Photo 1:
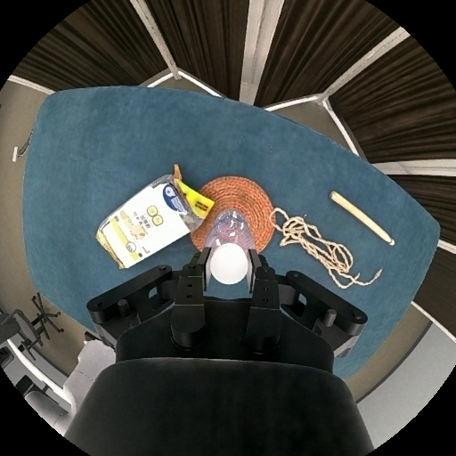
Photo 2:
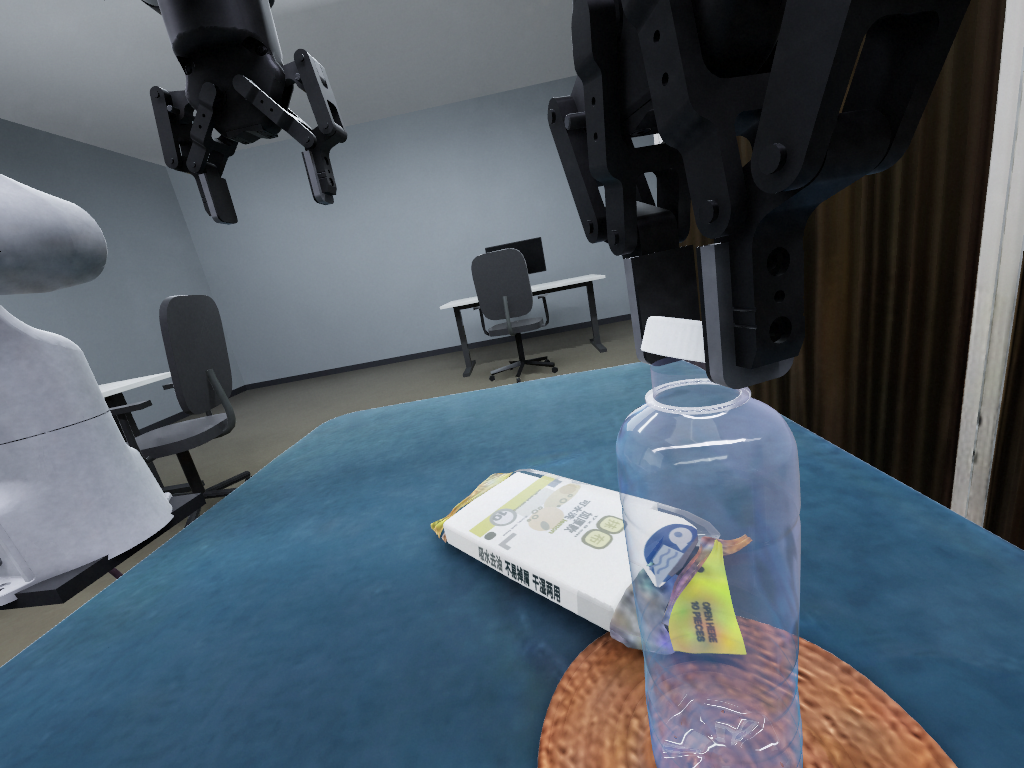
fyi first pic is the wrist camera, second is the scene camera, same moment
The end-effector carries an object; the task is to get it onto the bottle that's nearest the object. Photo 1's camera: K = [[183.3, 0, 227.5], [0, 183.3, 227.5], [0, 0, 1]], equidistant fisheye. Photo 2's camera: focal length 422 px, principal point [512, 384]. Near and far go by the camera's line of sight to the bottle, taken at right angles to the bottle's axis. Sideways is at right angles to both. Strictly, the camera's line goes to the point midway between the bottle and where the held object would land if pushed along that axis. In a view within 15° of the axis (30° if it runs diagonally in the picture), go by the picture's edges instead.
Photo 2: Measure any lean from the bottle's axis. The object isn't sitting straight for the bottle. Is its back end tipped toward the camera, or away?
Away
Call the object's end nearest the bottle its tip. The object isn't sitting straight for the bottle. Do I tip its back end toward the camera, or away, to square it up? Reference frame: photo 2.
Toward
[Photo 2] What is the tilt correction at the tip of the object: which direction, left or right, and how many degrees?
Right, 15.0°
